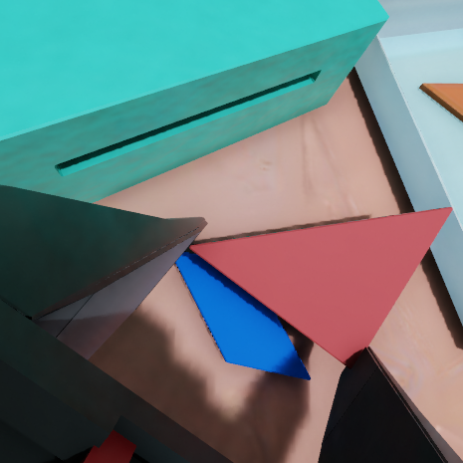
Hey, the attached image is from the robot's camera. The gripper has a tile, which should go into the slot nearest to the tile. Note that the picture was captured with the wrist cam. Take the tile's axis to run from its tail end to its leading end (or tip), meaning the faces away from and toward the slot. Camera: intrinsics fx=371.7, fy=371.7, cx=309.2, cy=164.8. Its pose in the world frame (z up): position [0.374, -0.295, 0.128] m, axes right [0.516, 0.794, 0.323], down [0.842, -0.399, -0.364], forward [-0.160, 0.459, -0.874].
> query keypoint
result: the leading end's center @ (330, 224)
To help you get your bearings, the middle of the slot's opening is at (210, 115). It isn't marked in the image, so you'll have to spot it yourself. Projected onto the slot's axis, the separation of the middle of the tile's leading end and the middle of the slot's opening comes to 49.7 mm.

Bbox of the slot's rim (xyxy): [53, 69, 322, 177]
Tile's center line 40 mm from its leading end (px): (349, 357)
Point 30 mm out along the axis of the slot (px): (255, 195)
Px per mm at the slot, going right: 3.1
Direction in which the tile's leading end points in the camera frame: [-0.13, -0.98, 0.12]
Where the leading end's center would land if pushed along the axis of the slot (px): (252, 95)
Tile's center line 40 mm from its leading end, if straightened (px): (401, 341)
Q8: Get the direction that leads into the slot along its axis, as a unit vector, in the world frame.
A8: [-1.00, 0.00, 0.00]
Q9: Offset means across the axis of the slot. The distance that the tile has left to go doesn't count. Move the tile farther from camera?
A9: No
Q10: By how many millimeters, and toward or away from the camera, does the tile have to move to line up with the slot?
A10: 2.6 mm toward the camera.
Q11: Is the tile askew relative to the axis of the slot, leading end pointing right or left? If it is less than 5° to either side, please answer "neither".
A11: Right
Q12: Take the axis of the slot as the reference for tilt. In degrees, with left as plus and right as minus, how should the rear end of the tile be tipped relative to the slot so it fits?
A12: -23°
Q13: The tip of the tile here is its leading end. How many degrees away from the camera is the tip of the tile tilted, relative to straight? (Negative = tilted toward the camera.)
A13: -4°
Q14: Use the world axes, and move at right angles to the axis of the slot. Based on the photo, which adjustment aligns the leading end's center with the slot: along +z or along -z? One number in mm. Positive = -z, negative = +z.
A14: 3.3
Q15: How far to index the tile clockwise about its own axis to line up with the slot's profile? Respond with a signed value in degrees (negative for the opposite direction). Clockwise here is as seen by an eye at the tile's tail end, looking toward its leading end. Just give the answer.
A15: 11
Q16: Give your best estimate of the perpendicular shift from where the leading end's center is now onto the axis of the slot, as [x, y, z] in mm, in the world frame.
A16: [0.0, -15.3, -3.3]
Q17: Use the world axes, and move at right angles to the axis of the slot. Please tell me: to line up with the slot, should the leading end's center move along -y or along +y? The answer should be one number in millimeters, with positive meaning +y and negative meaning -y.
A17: -15.3
